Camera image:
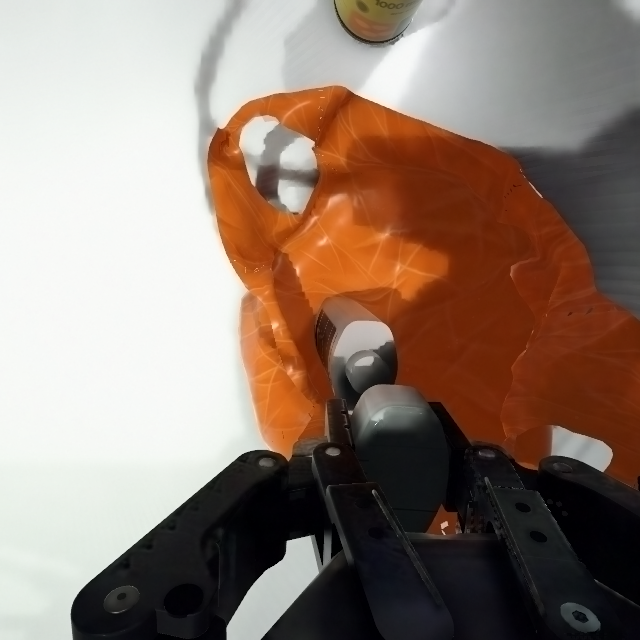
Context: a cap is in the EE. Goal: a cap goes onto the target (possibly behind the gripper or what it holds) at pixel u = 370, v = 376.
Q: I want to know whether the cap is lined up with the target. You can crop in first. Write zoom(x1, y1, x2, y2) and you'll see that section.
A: zoom(270, 300, 510, 540)
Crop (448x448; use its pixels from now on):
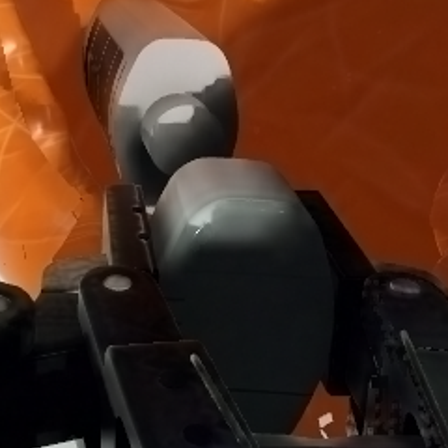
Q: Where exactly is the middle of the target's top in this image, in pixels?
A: (186, 142)
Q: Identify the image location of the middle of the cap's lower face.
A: (219, 272)
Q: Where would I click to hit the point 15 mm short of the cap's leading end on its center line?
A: (235, 315)
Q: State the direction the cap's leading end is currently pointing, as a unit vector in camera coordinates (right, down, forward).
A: [-0.03, -0.20, 0.98]
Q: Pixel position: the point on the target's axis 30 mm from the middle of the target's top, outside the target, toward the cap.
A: (218, 186)
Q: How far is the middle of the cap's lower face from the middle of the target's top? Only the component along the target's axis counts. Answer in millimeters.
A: 41.8 mm
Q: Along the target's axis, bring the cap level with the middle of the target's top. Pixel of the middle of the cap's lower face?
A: (175, 193)
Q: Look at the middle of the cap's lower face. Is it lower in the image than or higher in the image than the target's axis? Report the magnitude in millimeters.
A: 12.5 mm lower
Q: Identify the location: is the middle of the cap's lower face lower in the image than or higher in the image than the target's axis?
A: lower
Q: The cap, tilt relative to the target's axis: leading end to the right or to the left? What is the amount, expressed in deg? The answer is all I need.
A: 4° right
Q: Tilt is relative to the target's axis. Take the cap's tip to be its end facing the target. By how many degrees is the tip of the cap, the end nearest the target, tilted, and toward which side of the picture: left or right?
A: 4° to the right
